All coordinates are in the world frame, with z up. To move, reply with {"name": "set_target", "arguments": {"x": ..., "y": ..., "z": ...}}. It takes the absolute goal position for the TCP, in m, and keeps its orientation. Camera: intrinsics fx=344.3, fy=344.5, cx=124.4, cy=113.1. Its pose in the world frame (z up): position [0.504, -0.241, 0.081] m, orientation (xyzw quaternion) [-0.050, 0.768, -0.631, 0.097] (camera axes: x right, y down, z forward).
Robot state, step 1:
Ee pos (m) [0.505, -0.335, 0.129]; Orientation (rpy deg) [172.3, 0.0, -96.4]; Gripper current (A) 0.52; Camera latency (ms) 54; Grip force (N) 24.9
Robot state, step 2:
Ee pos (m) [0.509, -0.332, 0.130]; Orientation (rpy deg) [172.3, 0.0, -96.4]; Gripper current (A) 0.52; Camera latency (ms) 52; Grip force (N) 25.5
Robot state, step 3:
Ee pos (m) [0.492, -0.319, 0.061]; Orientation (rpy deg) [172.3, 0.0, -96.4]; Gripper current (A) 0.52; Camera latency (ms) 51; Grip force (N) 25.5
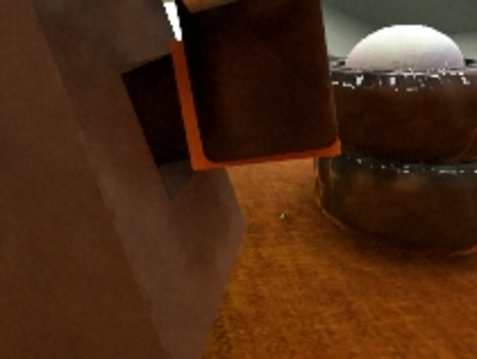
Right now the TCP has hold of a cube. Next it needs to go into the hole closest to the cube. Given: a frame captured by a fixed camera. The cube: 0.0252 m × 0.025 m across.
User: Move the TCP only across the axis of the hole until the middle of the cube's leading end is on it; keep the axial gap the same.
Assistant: {"name": "set_target", "arguments": {"x": 0.491, "y": -0.319, "z": 0.059}}
